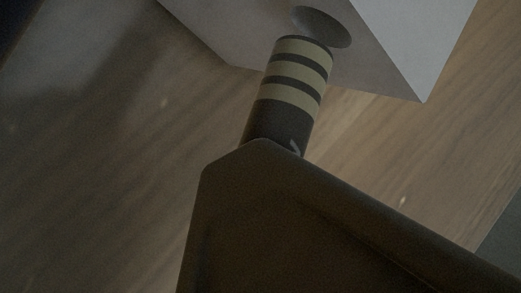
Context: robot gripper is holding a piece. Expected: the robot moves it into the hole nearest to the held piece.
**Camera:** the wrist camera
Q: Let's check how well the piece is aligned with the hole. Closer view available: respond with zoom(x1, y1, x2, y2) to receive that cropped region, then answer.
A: zoom(210, 0, 420, 210)
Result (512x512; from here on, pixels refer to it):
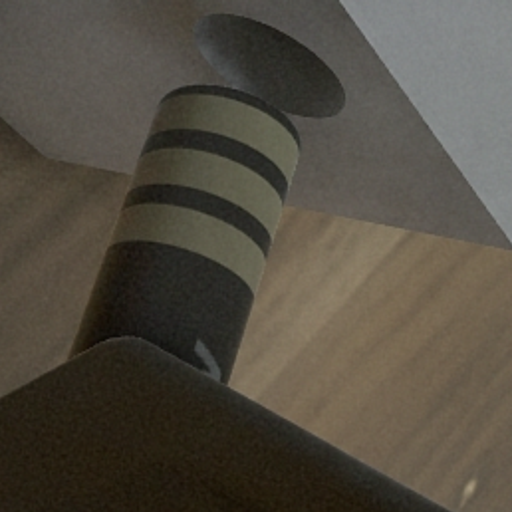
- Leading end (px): (234, 113)
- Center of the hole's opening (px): (268, 68)
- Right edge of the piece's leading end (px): (303, 139)
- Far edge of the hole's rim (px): (251, 96)
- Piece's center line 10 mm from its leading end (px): (191, 241)
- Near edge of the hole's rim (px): (287, 34)
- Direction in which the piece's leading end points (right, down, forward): [0.31, -0.90, 0.30]
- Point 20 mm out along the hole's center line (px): (123, 325)
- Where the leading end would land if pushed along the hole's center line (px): (254, 76)
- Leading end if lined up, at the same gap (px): (247, 105)

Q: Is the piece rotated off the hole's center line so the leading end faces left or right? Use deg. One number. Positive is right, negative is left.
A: -10

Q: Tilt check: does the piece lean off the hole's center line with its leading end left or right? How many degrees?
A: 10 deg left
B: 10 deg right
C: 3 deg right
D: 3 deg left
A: A

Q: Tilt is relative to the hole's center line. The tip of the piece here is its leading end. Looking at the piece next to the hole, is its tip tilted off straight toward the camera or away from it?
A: Its tip is tilted off away from the camera.

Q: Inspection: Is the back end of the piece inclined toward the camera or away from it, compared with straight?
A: The back end is inclined 9° toward the camera.

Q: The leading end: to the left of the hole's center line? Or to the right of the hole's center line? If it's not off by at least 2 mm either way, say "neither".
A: neither

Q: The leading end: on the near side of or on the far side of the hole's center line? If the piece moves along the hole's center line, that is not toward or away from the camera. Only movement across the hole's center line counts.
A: Far side
